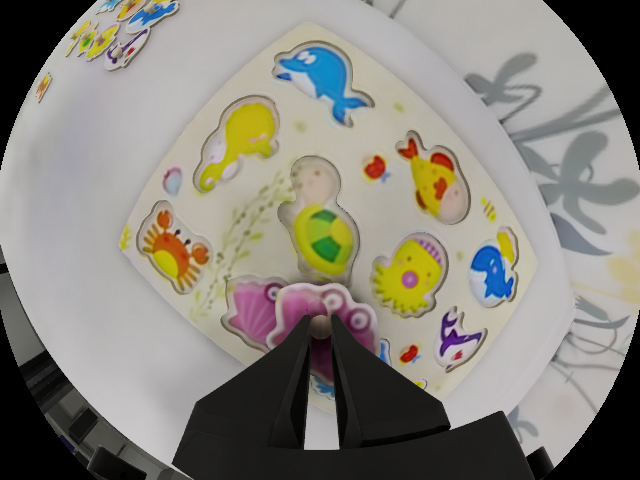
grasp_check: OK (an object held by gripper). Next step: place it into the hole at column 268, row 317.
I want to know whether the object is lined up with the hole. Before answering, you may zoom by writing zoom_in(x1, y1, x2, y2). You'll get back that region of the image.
zoom_in(170, 150, 480, 460)
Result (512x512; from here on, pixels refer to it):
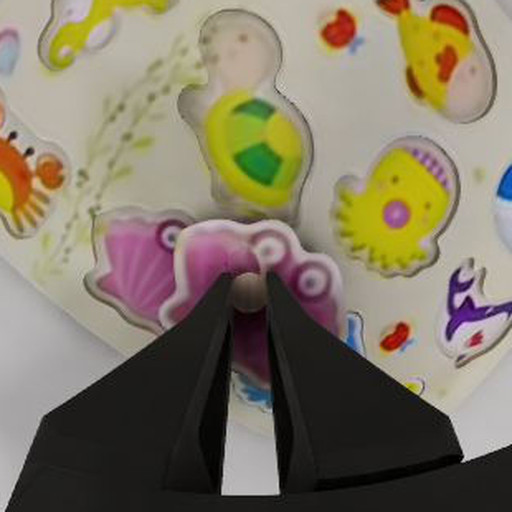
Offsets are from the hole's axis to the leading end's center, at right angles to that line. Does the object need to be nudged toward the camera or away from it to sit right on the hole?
Away from it
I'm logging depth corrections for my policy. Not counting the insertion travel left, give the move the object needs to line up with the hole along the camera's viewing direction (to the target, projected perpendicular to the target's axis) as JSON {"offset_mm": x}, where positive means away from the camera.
{"offset_mm": 4}
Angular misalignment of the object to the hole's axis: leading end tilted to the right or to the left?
right
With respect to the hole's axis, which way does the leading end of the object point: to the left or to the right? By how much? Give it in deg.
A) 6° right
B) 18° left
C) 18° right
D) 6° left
A
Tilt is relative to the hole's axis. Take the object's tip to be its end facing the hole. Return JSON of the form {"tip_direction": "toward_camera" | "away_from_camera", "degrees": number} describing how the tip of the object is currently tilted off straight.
{"tip_direction": "away_from_camera", "degrees": 21}
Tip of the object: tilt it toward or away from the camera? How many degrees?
Toward, 21°
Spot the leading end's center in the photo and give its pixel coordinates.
(255, 299)
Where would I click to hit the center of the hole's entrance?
(162, 276)
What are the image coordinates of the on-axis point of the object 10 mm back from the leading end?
(256, 303)
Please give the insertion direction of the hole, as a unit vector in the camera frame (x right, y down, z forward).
[-0.08, -0.10, 0.99]
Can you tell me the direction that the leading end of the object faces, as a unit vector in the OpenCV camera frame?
[-0.01, 0.26, 0.96]
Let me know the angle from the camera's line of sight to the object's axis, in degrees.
8
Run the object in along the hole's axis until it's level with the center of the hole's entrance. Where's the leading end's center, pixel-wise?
(250, 274)
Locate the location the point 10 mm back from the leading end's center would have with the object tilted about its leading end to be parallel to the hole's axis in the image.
(258, 314)
